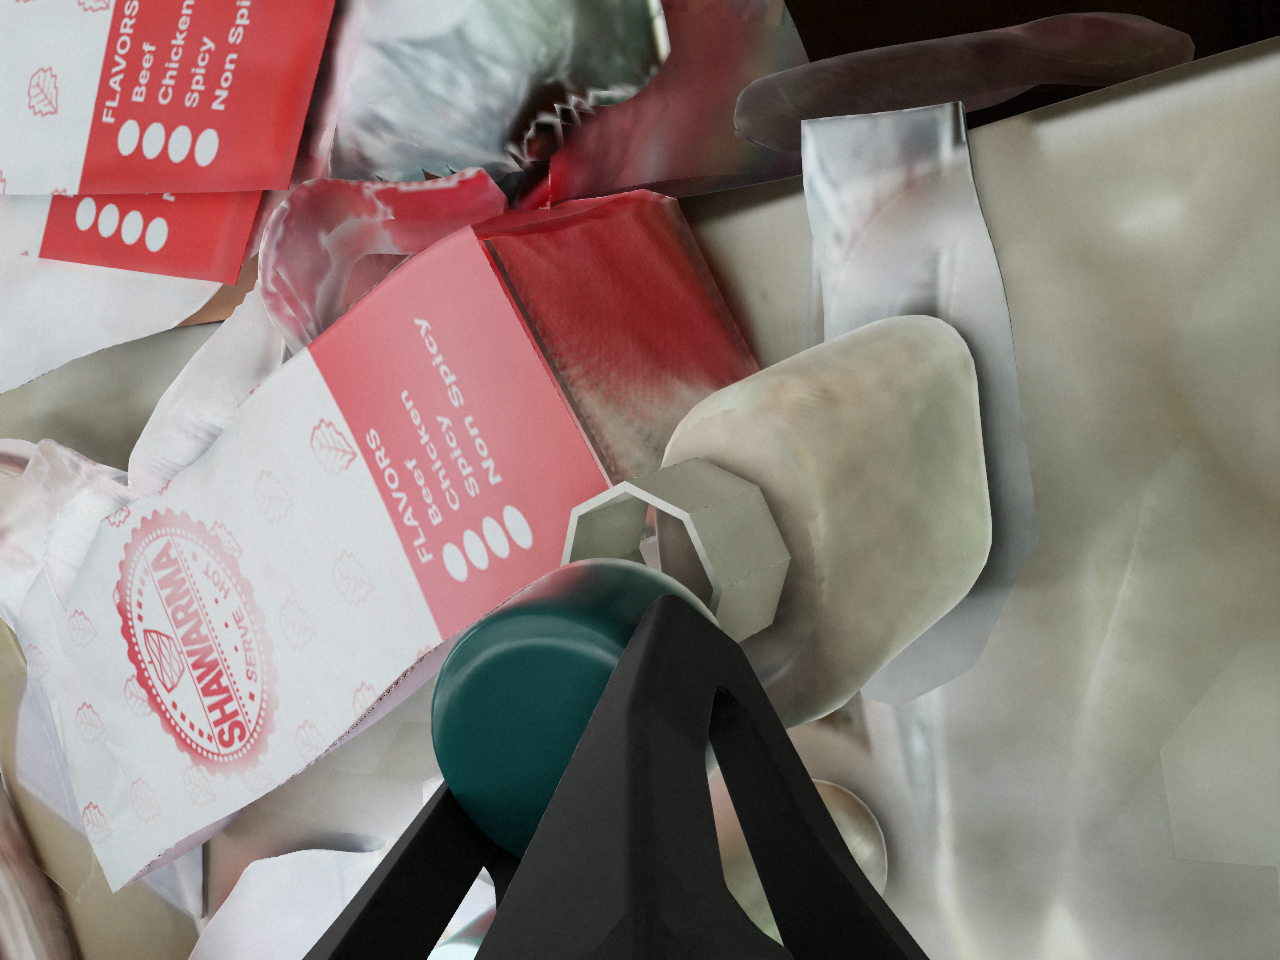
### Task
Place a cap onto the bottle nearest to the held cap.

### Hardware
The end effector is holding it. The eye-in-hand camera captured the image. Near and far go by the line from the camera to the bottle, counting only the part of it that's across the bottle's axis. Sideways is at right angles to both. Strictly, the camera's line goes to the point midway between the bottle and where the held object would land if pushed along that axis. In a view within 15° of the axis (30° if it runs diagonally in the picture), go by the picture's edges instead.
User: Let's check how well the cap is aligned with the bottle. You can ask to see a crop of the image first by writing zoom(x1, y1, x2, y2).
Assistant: zoom(380, 270, 1020, 910)
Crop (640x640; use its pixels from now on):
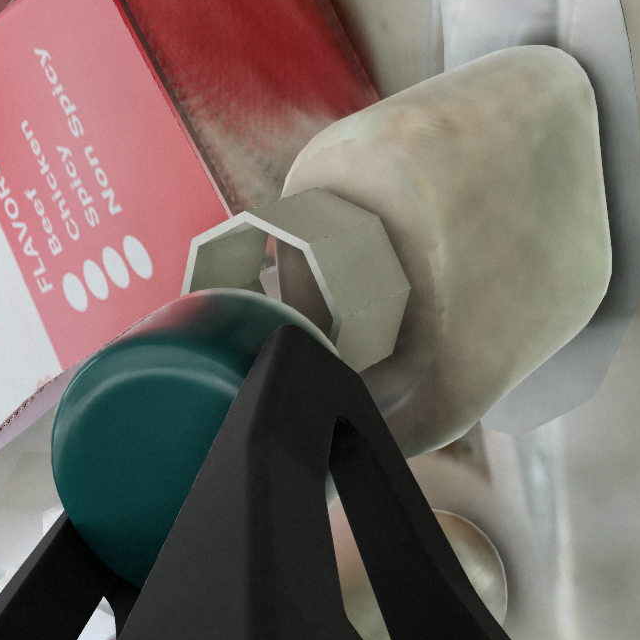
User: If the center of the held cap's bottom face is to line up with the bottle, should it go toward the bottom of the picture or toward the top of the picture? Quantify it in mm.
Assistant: 11.4 mm up
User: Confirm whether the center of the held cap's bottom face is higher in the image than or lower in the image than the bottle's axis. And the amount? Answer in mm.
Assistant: 11.4 mm lower
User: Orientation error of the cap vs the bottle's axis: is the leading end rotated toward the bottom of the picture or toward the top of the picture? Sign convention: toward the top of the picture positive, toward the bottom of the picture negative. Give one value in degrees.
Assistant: +8.6
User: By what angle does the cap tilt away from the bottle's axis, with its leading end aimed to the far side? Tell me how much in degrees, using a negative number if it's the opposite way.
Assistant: +15.6
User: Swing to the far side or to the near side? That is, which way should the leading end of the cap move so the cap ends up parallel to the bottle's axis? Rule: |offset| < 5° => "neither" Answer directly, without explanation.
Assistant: near side
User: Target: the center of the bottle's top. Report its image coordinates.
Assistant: x=256, y=313
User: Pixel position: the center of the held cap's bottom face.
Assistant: x=237, y=411
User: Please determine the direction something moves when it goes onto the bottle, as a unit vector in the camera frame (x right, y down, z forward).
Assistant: [0.61, -0.20, 0.77]
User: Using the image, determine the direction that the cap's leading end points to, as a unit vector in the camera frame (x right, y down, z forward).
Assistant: [0.34, -0.22, 0.91]
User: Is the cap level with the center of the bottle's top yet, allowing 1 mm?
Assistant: no
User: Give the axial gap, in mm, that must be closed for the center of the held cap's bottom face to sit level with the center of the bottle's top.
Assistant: 11.1 mm
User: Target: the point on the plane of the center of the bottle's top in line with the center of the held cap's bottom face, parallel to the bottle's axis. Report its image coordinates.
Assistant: x=285, y=387
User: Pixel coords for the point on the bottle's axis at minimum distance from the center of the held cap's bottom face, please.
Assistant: x=206, y=334
